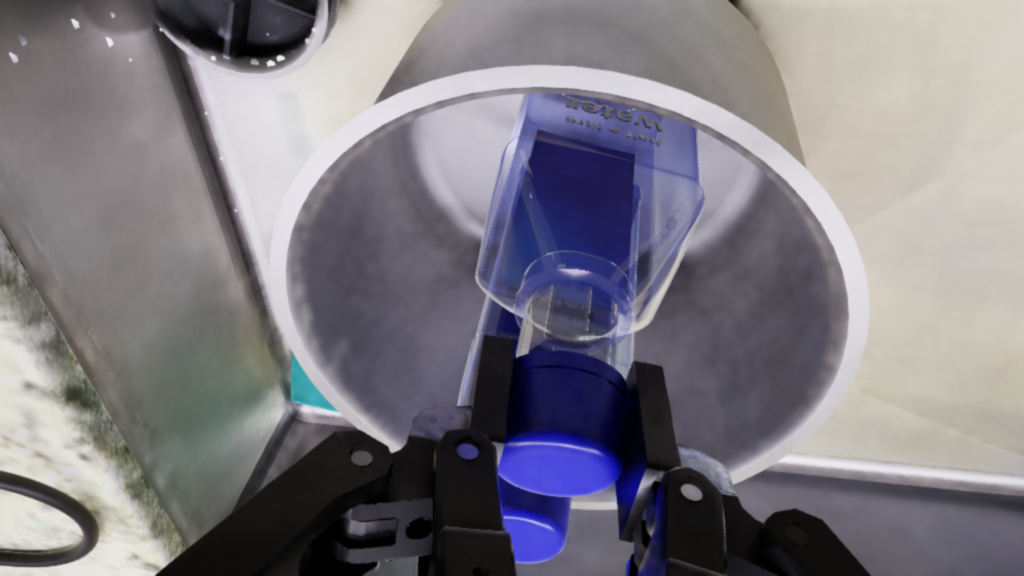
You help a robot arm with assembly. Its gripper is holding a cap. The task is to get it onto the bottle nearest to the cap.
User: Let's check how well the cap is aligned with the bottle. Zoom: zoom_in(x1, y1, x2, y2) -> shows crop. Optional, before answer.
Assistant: zoom_in(460, 310, 680, 530)
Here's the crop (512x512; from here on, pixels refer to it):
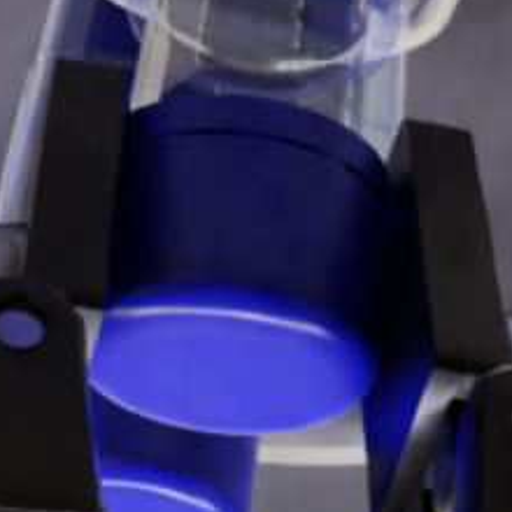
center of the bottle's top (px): [243, 143]
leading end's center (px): [238, 179]
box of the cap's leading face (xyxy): [89, 94, 390, 254]
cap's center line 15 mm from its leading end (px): [226, 308]
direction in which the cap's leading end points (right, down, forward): [0.12, -0.77, 0.62]
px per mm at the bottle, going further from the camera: 6.4
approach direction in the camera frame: [0.15, -0.65, 0.75]
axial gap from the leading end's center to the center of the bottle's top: 0.0053 m
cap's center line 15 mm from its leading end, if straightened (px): [222, 293]
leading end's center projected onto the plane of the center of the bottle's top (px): [243, 142]
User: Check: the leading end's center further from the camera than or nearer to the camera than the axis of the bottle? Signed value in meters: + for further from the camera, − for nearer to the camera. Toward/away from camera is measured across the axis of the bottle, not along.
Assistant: -0.0002
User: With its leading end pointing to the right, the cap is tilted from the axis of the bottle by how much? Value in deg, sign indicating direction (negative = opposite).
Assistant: -2
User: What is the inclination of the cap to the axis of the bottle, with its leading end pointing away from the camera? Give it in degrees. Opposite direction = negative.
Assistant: -10
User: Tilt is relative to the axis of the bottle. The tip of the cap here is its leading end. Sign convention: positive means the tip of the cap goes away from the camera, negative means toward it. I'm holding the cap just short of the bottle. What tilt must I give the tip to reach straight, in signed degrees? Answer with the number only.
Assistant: 10
